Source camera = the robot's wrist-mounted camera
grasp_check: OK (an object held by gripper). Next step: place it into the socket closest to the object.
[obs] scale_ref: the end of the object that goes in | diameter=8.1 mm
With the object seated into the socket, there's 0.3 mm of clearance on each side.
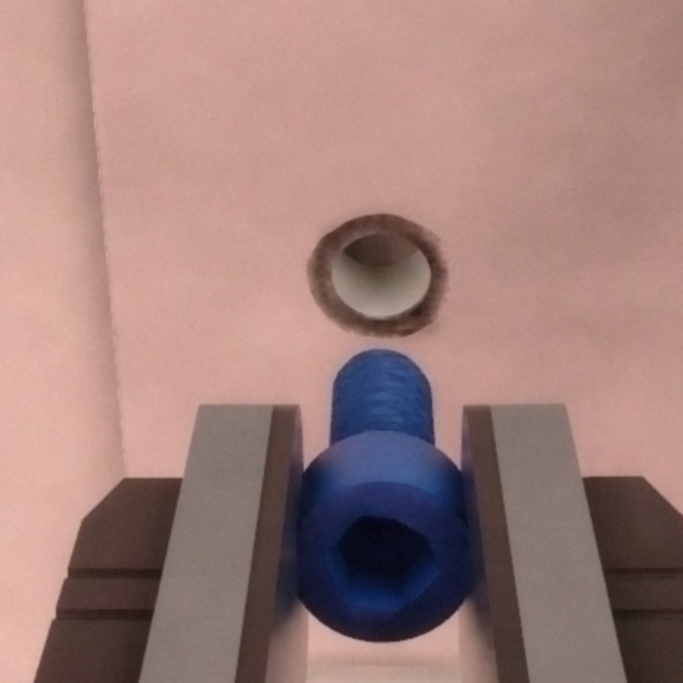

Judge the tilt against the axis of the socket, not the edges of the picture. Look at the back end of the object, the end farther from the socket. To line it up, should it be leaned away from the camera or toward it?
Away
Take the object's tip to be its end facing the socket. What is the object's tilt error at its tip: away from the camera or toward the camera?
The tip is off by 10° away from the camera.
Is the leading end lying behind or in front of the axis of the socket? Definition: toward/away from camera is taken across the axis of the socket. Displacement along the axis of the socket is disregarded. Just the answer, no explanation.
Behind
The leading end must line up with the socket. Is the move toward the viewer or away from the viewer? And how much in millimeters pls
2.0 mm toward
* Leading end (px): (381,394)
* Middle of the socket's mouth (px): (380,277)
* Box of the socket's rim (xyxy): [331, 233, 429, 320]
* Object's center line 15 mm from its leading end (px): (382,477)
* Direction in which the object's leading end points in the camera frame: [0.02, -0.44, 0.90]
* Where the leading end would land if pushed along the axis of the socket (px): (380,297)
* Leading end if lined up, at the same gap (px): (381,374)
